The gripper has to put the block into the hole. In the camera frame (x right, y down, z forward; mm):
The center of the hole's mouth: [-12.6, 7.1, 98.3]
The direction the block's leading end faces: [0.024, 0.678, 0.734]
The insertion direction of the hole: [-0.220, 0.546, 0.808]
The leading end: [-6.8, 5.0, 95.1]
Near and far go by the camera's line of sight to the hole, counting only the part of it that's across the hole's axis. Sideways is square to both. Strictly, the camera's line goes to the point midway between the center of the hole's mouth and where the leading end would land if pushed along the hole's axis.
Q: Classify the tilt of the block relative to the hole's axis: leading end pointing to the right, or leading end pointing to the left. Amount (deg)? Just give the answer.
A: right, 15 degrees
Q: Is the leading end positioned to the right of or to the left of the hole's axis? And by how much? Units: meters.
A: right, 0.0047 m
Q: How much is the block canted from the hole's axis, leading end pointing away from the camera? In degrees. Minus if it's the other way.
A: -6
